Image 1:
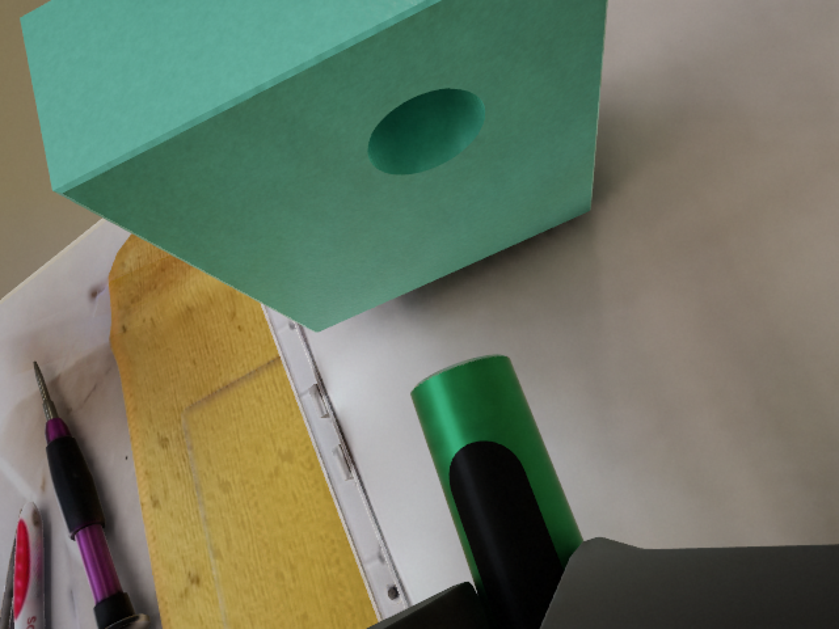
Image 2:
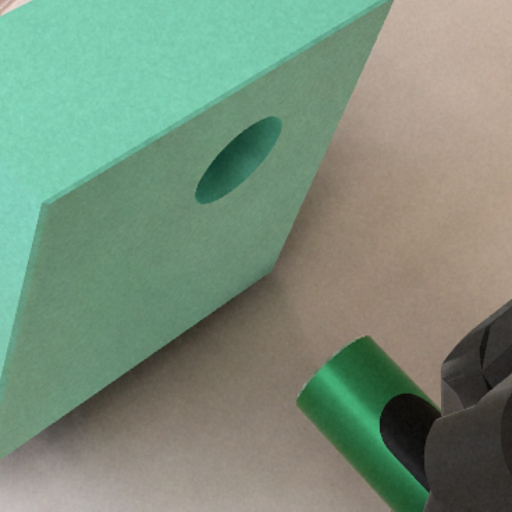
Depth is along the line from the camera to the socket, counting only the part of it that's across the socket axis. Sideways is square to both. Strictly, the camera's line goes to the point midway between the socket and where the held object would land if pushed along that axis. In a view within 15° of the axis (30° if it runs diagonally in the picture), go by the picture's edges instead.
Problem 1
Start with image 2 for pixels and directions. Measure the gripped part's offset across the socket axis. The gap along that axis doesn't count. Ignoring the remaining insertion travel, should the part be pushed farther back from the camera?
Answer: No.

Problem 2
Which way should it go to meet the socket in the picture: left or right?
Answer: Right
